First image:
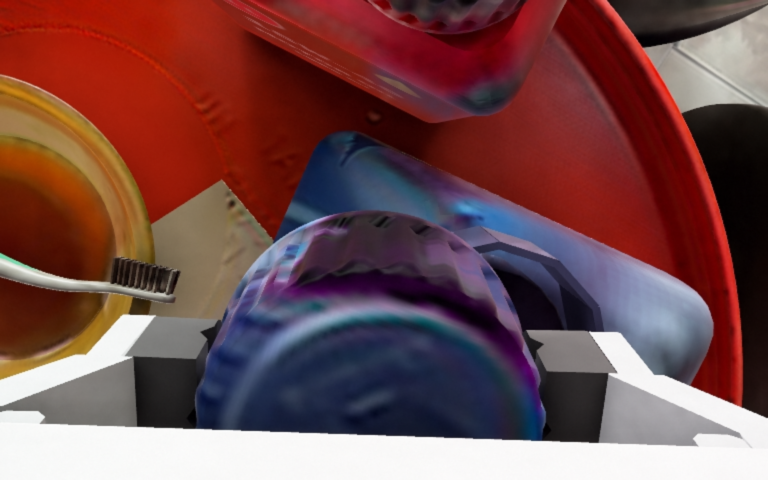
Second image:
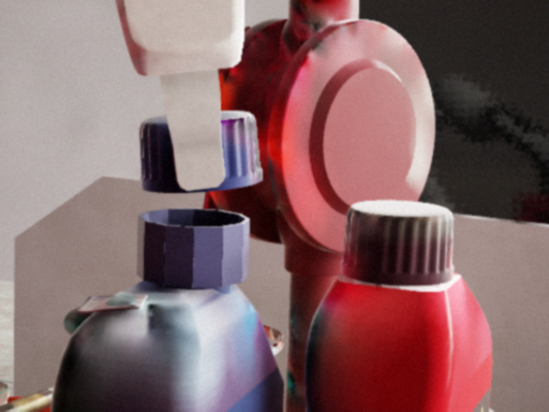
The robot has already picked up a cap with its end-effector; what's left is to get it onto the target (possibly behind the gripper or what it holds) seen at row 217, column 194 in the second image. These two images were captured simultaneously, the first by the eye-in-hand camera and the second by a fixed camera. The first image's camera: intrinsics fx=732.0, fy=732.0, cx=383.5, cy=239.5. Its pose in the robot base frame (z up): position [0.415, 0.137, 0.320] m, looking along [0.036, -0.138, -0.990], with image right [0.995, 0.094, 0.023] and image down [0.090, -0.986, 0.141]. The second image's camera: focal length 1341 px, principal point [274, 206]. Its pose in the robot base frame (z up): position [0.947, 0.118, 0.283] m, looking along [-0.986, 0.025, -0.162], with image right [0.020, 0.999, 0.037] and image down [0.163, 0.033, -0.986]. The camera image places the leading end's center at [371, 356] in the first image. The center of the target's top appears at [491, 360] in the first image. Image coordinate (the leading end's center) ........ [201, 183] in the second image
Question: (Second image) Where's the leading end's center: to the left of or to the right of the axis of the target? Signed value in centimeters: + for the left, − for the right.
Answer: -0.3
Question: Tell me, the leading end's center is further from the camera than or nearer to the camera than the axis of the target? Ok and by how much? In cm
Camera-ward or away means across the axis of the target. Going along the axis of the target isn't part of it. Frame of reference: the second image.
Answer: Further, 2.2 cm
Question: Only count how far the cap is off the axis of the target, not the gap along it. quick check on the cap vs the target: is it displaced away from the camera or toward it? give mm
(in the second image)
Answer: away from the camera, 22 mm
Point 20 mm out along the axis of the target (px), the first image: [513, 401]
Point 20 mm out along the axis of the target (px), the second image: [195, 165]
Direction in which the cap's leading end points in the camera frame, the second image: [0.06, 0.98, 0.16]
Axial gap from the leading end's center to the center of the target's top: 1.0 cm
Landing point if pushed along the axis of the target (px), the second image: [201, 208]
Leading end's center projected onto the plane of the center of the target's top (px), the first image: [370, 339]
